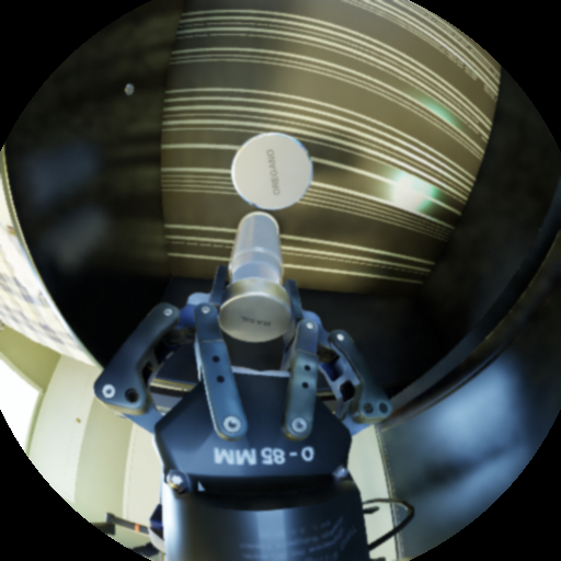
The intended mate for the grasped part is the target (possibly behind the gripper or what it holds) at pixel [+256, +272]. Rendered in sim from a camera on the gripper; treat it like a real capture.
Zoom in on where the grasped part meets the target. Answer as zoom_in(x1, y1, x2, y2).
zoom_in(190, 220, 330, 360)
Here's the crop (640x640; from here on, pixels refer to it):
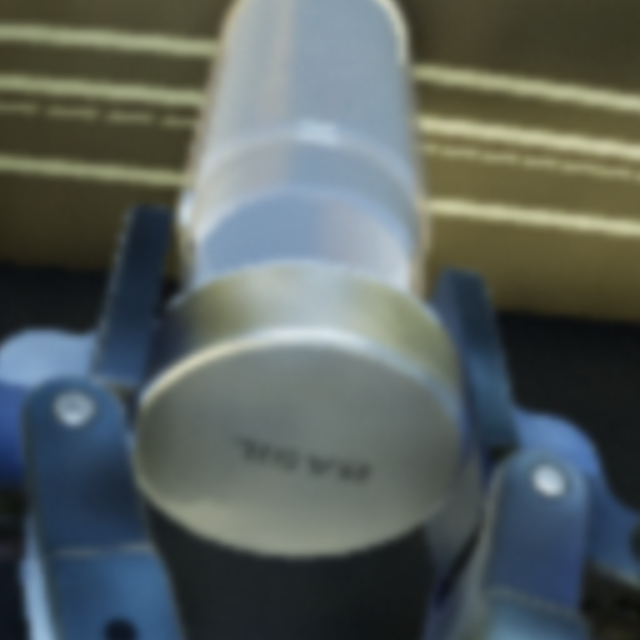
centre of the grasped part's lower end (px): (298, 386)
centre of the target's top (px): (303, 238)
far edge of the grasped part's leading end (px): (295, 486)
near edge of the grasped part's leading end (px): (304, 259)
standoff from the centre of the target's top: 37.1 mm
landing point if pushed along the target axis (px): (306, 223)
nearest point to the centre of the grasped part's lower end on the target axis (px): (296, 401)
